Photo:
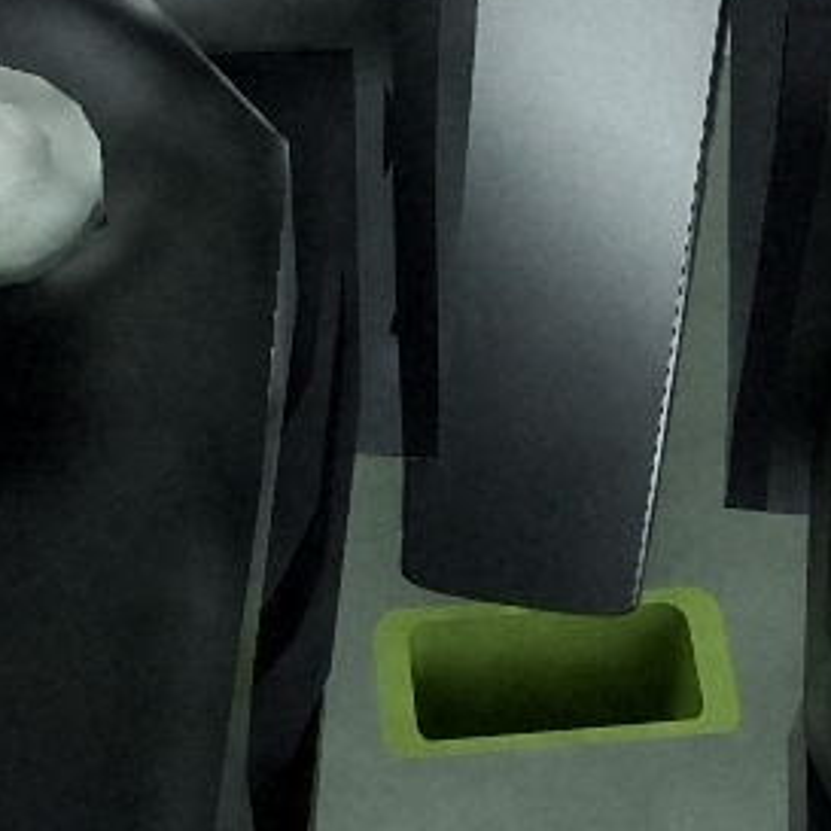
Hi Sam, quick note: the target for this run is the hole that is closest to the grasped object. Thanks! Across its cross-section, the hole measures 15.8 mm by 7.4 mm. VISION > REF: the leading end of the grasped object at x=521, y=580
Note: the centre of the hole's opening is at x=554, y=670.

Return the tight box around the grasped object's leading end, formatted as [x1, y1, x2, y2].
[397, 536, 643, 625]
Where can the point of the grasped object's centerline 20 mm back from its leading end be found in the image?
x=547, y=290
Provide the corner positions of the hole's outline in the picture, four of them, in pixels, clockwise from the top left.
x=405, y=623, x=684, y=601, x=706, y=718, x=418, y=742
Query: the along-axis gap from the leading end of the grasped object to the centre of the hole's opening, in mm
23.7
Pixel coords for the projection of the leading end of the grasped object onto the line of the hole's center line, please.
x=575, y=417
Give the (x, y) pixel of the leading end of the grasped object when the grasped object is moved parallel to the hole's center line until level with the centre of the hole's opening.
x=505, y=825
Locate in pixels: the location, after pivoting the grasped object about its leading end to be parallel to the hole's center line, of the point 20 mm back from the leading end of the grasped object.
x=537, y=315
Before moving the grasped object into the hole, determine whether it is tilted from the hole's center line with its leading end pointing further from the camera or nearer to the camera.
Nearer
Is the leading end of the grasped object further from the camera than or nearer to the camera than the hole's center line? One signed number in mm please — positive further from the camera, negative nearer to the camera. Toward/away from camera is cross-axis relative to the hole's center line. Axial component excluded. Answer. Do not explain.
-9.5
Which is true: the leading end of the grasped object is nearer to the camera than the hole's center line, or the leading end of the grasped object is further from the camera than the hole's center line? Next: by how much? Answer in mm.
9.5 mm nearer
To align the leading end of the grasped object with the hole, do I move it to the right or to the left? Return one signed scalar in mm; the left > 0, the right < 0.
-2.0
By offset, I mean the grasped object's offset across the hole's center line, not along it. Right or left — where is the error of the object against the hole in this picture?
Left
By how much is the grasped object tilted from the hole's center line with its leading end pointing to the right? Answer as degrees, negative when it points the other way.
-0.9
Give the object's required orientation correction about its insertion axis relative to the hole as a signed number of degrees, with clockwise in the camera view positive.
-14.3°
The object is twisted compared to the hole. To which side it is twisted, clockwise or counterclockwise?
Clockwise
